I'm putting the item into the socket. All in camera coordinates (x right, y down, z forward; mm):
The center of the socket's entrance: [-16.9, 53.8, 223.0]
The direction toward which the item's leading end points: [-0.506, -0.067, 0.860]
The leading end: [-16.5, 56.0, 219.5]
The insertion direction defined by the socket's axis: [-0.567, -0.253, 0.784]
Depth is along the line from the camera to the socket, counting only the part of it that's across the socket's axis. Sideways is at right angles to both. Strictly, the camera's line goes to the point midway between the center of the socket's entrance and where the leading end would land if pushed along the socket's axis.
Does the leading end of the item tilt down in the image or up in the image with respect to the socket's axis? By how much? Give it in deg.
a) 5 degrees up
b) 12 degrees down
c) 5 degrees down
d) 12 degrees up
c
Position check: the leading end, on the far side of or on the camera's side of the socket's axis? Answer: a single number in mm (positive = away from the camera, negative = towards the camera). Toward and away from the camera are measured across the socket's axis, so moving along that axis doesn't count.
-0.4
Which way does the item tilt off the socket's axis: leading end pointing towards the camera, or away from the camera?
away
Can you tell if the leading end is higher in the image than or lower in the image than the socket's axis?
lower
